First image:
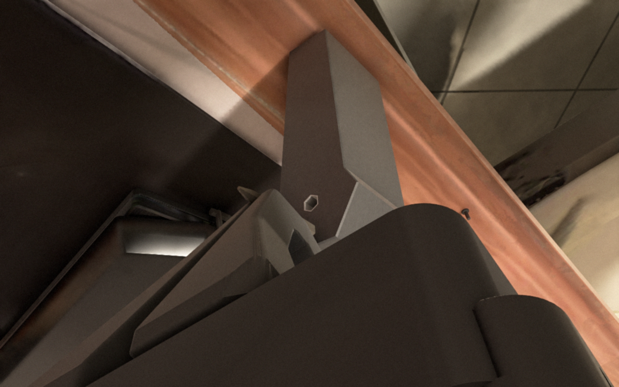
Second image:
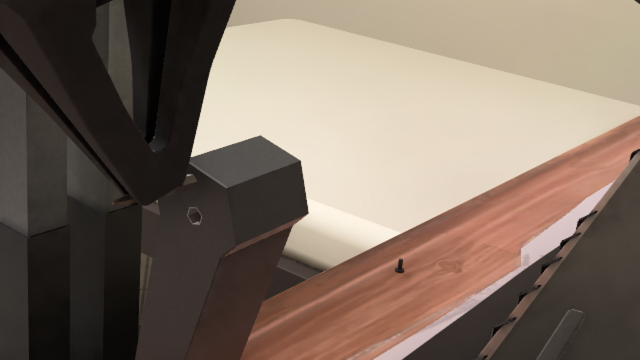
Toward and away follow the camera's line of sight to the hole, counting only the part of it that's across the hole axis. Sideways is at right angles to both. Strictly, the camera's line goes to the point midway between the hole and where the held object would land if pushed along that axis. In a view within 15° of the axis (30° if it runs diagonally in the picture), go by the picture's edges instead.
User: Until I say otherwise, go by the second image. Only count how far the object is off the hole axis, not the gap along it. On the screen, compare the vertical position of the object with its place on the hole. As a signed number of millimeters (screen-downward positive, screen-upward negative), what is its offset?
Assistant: -9.3 mm
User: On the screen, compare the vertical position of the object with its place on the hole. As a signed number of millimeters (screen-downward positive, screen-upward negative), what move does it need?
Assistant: +9.3 mm
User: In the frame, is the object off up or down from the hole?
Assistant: up
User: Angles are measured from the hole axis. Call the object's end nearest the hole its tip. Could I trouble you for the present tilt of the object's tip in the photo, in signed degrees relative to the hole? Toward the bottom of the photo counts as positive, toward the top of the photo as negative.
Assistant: +3°
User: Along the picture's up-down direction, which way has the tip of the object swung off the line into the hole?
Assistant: Downward
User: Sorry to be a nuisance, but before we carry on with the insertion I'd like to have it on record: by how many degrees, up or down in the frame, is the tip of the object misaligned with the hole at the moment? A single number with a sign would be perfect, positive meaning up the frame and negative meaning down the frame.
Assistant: -3°
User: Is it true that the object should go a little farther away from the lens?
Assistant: Yes
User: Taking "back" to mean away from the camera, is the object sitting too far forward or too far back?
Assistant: too far forward
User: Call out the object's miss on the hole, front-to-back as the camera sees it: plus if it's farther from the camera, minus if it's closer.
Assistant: -7.0 mm
